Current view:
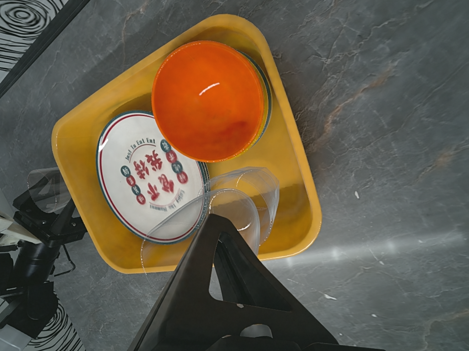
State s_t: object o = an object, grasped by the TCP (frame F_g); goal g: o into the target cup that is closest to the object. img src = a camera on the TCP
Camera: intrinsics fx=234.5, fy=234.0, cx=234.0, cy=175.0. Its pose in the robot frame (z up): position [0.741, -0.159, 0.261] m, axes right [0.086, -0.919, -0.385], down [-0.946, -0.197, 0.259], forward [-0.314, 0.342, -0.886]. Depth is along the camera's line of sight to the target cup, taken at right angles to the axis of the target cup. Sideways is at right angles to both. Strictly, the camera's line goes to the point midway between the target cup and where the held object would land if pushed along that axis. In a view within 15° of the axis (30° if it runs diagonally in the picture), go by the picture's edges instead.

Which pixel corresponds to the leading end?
(232, 211)

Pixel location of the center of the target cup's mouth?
(231, 215)

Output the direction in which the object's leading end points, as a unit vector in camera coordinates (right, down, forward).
[0.31, -0.34, 0.89]

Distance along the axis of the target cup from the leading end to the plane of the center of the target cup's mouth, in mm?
10.9 mm

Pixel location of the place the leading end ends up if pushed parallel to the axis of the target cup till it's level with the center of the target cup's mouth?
(237, 206)

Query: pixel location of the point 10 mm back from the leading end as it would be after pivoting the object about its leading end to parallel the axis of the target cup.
(228, 215)

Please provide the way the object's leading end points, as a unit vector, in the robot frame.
[0.07, 0.09, -0.99]

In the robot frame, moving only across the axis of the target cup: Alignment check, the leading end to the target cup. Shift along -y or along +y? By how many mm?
+y, 5.3 mm

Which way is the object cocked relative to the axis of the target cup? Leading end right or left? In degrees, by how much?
Left, 6°

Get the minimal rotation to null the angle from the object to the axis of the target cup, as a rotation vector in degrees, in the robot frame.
[-5, 4, 0]

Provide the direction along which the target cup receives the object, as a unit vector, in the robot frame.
[0.00, 0.00, -1.00]

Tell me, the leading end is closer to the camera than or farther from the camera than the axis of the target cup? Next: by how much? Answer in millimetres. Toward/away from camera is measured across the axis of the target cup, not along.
Closer, 11.8 mm

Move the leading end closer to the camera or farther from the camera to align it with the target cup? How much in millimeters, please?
Farther, 11.8 mm
